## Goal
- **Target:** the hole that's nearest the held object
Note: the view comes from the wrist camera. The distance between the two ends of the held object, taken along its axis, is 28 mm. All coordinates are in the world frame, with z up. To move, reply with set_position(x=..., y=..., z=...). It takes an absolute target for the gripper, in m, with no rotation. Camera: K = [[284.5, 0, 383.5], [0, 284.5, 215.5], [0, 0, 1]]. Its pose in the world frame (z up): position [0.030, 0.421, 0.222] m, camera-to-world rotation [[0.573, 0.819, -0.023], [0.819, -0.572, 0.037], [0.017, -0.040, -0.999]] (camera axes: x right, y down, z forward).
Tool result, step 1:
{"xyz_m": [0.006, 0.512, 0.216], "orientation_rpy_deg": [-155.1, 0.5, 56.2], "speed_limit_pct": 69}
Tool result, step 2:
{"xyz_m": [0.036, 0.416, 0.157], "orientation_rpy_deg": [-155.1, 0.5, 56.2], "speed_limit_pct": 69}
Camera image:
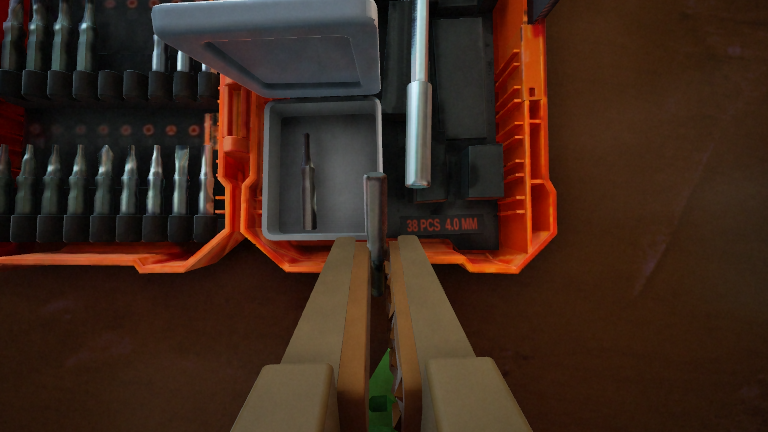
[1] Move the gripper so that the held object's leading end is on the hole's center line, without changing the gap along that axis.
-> set_position(x=0.036, y=0.416, z=0.166)
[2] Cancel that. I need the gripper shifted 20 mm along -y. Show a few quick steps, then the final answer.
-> Now at [0.036, 0.416, 0.157]
Move by [0.000, -0.020, 0.000]
x: 0.036 + 0.000 = 0.036
y: 0.416 - 0.020 = 0.396
z: 0.157 + 0.000 = 0.157
So: set_position(x=0.036, y=0.396, z=0.157)
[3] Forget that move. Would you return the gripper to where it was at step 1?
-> set_position(x=0.006, y=0.512, z=0.216)
